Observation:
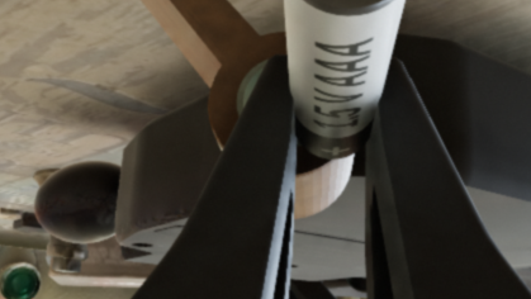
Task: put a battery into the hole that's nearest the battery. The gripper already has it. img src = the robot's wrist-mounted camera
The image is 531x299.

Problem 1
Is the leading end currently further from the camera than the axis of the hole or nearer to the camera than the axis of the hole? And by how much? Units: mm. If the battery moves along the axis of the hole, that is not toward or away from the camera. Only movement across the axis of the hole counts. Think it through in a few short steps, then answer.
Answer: Leading end at (332, 124), hole at (285, 101)
Gap along the axis ≈ 6.3 mm
Pushed straight in, it lands at (331, 137)
Its miss has a component of 38.1 px nearer to the camera
Scale that way ≈ 7.0 px/mm
Offset = 38.1 / 7.0 = 5.4 mm
Final answer: 5.4 mm nearer
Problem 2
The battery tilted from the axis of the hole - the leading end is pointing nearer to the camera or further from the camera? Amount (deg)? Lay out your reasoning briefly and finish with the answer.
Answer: Leading end at (332, 124)
30 mm back along its center line: (341, 26)
If it were straight, that would be at (339, 29)
The difference has a component of 3.7 px further from the camera
At about 9.9 px/mm, that's 3.7 / 9.9 = 0.4 mm
Its back end leans asin(0.4 / 30) = 1° that way, so its leading end points nearer to the camera
Final answer: 1° nearer
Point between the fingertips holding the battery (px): (333, 87)
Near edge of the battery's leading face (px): (333, 162)
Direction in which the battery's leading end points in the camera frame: [-0.03, 0.38, 0.92]
